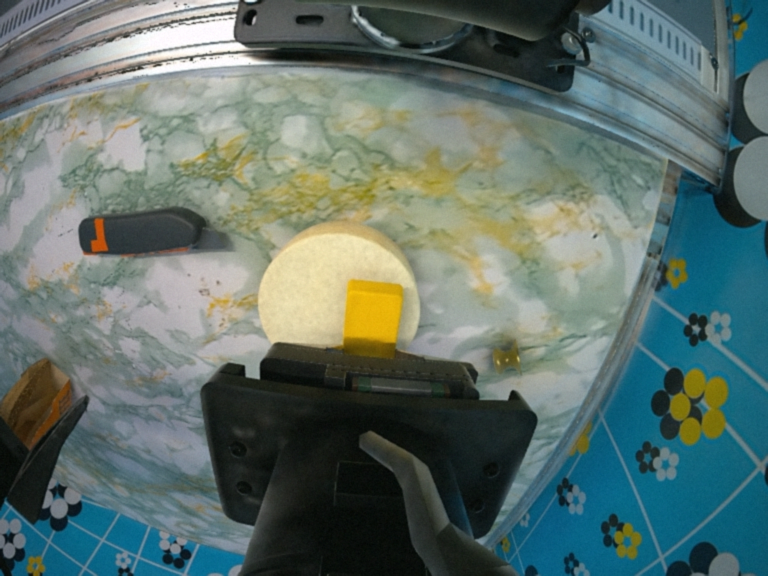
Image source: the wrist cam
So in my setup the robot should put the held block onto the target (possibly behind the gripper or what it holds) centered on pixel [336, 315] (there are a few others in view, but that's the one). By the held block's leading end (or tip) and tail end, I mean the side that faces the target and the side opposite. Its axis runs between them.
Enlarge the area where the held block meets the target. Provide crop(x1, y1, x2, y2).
crop(270, 150, 590, 470)
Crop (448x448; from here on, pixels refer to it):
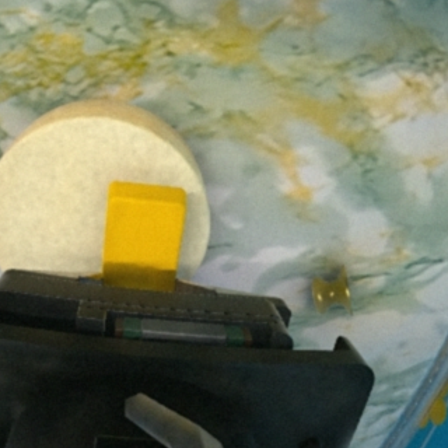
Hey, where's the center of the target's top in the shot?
(93, 231)
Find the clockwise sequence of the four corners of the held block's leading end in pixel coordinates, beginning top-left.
(109, 179), (187, 187), (157, 370), (94, 365)
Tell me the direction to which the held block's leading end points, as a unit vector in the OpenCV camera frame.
[-0.03, -0.35, 0.94]
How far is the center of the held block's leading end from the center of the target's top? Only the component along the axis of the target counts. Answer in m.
0.0146 m
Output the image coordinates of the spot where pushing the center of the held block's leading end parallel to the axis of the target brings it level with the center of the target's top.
(136, 268)
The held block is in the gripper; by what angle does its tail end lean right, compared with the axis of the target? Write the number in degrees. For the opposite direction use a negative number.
0
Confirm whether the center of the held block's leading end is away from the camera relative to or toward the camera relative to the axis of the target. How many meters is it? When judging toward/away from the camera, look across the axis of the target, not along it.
away, 0.0158 m
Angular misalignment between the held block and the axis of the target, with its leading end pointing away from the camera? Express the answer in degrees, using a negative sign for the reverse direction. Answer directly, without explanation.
3
